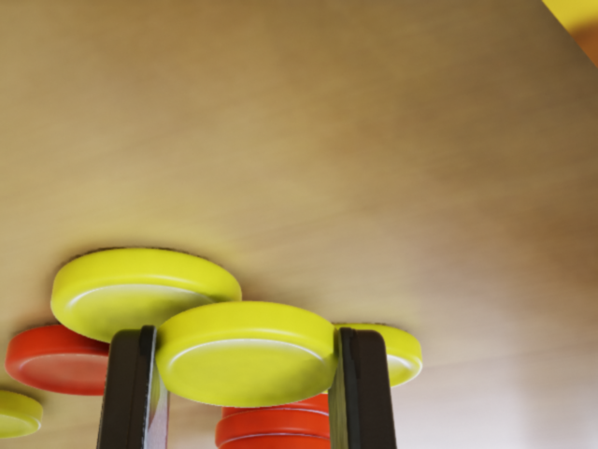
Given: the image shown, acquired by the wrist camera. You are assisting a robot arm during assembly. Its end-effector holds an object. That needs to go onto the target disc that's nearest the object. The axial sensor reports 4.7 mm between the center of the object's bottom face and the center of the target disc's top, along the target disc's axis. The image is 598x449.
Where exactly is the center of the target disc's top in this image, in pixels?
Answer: [147, 318]
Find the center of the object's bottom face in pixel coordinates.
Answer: [248, 343]
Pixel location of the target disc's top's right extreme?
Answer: [241, 321]
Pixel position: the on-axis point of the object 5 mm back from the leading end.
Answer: [247, 371]
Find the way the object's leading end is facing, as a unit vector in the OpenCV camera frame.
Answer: [-0.02, -0.83, 0.56]
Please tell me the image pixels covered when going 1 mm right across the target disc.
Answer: 6.0
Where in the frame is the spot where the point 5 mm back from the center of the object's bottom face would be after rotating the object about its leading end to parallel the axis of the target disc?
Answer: [248, 372]
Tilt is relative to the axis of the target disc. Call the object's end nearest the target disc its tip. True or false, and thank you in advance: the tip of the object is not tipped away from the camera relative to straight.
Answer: False
